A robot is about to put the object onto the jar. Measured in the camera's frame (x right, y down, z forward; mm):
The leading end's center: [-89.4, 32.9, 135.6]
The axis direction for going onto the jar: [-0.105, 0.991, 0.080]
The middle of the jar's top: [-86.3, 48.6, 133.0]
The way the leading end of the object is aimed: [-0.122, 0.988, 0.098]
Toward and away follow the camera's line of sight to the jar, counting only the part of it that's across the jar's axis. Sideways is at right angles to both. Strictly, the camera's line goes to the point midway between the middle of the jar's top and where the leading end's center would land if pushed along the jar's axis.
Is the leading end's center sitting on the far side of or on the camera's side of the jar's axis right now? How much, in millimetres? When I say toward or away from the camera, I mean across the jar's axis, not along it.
far side, 6 mm

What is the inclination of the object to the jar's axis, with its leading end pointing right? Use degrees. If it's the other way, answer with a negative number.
0

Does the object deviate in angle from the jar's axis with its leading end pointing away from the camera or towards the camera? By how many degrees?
away, 1°

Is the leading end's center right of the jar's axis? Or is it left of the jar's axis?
left
